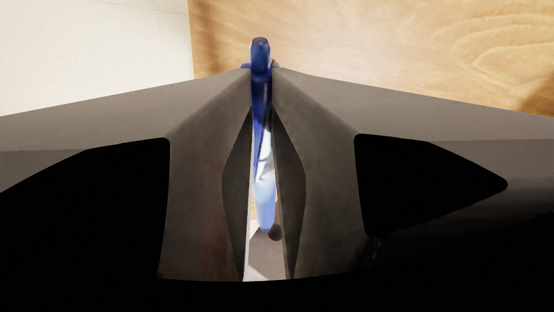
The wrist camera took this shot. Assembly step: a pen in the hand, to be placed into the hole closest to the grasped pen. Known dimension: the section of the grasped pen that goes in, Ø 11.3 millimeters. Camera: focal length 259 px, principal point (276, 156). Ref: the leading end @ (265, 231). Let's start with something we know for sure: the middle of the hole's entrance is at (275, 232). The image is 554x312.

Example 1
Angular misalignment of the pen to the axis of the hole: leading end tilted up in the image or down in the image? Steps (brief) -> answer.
Leading end at (265, 231)
50 mm back along its center line: (264, 199)
If it were straight, that would be at (288, 198)
The difference has a component of 2.7 px down in the image
At about 1.64 px/mm, that's 2.7 / 1.64 = 1.6 mm
Its back end leans asin(1.6 / 50) = 2° that way, so its leading end points up in the image
Final answer: Up
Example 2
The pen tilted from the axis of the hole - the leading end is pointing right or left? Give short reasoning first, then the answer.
Leading end at (265, 231)
50 mm back along its center line: (264, 199)
If it were straight, that would be at (288, 198)
The difference has a component of 22.6 px left
At about 1.77 px/mm, that's 22.6 / 1.77 = 12.8 mm
Its back end leans asin(12.8 / 50) = 15° that way, so its leading end points right
Final answer: Right
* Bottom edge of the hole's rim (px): (275, 241)
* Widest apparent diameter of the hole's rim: 18 px
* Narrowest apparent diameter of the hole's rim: 16 px
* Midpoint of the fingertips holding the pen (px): (261, 85)
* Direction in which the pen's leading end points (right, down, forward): [-0.02, 0.58, 0.81]
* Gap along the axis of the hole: 0.5 mm
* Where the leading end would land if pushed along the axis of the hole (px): (265, 231)
